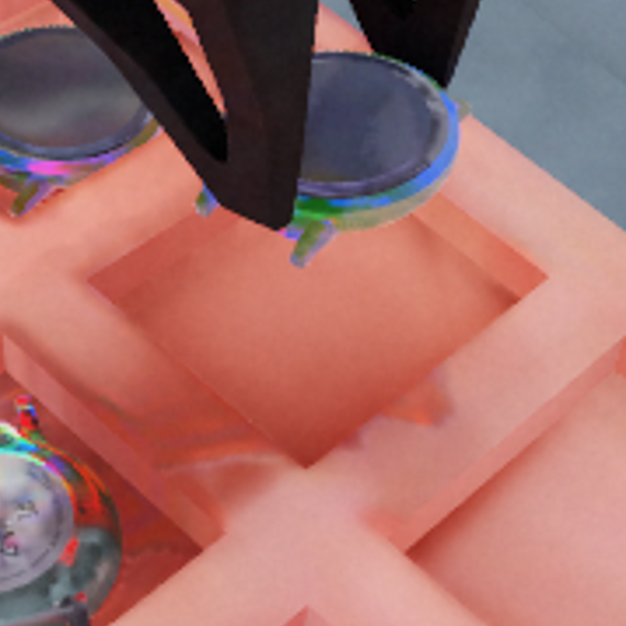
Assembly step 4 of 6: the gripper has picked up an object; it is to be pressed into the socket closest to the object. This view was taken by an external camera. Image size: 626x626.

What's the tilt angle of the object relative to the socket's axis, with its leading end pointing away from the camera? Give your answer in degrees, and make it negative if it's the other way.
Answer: -3

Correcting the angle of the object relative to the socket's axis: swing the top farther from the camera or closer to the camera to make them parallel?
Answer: closer

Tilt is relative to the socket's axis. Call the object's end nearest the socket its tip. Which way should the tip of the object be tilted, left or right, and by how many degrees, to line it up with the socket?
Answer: Left, 6 degrees
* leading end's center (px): (338, 167)
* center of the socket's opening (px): (325, 278)
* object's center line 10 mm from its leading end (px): (337, 124)
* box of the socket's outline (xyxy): [83, 116, 552, 472]
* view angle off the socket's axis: 40°
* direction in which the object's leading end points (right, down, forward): [-0.07, 0.69, 0.72]
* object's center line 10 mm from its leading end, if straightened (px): (343, 127)
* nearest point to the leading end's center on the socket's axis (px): (337, 163)
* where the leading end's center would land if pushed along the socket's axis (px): (326, 282)
